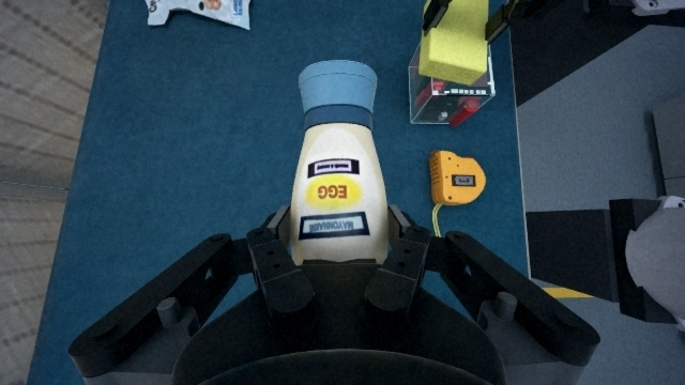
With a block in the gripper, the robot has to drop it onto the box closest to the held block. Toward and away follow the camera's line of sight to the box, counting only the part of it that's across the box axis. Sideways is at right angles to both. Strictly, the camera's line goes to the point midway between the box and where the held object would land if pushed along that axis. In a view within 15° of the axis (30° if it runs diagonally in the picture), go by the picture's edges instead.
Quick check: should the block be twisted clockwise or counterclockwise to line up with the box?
counterclockwise

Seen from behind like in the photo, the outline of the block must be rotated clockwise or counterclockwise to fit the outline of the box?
counterclockwise

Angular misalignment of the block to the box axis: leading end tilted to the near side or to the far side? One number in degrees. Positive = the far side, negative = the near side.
-3.5

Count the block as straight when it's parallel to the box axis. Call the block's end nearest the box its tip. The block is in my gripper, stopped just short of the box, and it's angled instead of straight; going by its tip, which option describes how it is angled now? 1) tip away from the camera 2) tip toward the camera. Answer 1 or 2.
2
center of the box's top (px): [461, 58]
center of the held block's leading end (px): [446, 46]
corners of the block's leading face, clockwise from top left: [423, 7], [472, 20], [470, 86], [417, 75]
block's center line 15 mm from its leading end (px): [454, 36]
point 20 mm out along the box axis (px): [471, 45]
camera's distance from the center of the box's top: 34.9 cm
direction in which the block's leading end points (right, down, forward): [-0.12, 0.13, 0.98]
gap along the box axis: 4 mm
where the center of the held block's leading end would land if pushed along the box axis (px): [444, 49]
